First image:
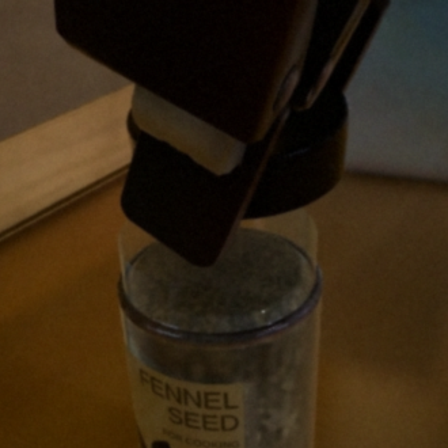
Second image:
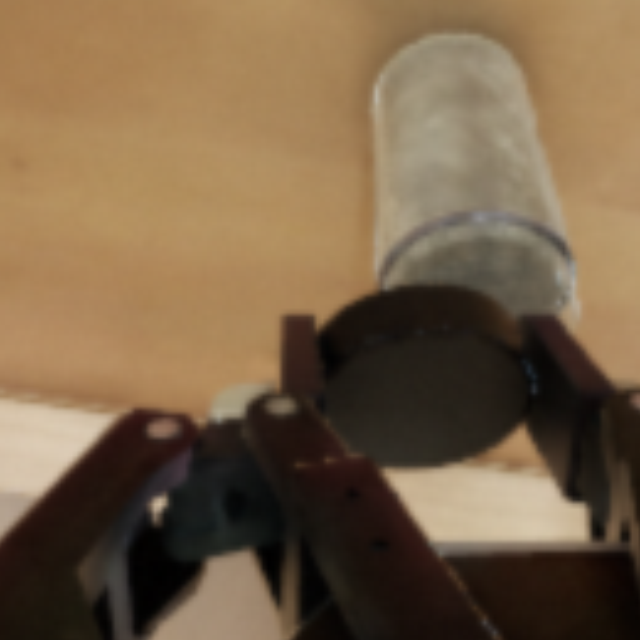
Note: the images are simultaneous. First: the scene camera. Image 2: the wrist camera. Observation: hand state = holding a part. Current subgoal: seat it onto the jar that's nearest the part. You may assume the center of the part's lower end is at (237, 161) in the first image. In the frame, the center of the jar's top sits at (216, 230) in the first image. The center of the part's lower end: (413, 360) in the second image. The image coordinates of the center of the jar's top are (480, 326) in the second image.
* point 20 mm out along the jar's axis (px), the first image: (211, 136)
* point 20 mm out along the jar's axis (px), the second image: (491, 403)
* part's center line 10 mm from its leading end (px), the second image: (420, 398)
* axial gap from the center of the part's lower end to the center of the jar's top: 8.8 mm
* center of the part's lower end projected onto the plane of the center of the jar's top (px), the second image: (411, 328)
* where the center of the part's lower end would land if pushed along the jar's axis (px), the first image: (239, 199)

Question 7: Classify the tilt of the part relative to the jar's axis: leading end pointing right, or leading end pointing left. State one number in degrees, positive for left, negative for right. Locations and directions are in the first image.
-1

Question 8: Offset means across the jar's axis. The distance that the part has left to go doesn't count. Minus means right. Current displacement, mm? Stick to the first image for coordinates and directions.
-5.0 mm

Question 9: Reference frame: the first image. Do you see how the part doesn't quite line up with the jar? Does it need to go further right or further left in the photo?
It needs to go further left.

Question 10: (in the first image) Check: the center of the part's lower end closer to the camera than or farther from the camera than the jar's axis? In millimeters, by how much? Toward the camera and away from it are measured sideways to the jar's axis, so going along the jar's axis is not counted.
farther, 13.5 mm

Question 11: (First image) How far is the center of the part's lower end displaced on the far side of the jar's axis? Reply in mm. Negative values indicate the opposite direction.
+13.5

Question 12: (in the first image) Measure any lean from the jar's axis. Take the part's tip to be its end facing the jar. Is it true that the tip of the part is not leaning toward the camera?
Yes
